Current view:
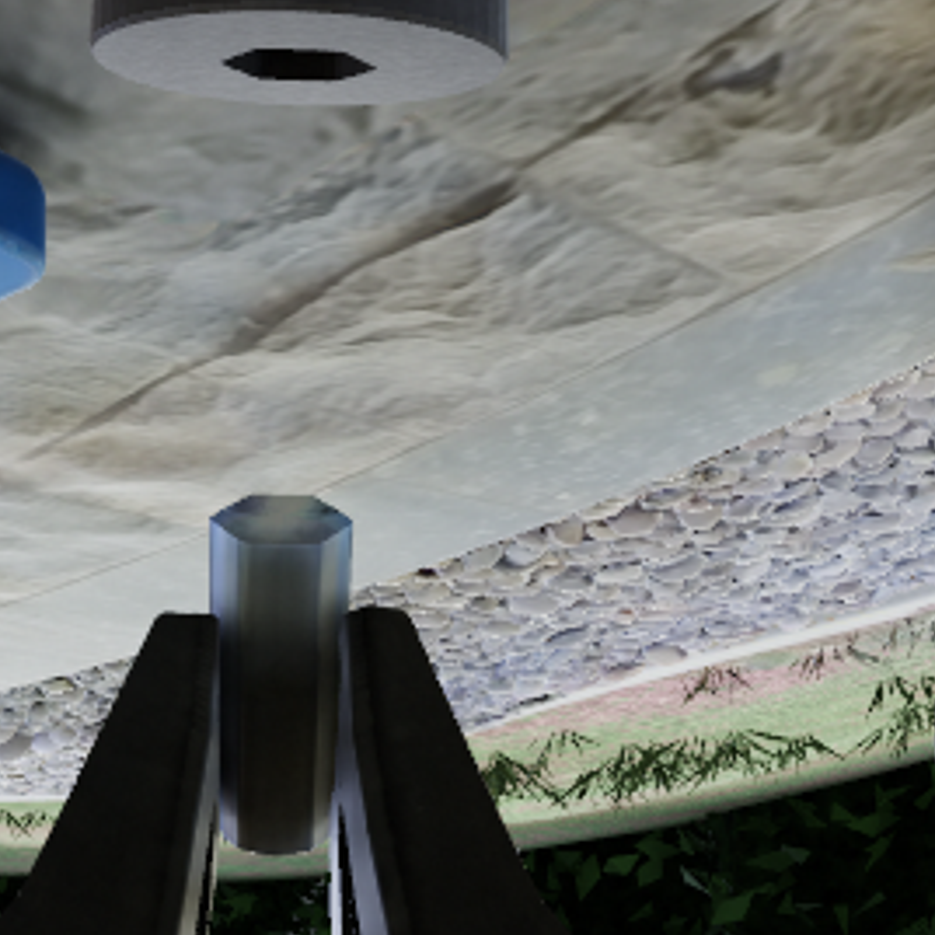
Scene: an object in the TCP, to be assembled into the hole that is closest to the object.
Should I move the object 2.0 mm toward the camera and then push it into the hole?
Not yet. Swing the object's tail end 14 degrees toward the camera, pivoting on its leading end. Then make that move, and slide it straight in.
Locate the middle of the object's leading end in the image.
(281, 512)
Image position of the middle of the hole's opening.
(298, 65)
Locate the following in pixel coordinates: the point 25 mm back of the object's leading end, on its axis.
(276, 781)
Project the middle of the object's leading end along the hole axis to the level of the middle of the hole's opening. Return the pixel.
(296, 71)
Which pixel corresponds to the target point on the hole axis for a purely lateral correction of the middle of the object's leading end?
(283, 516)
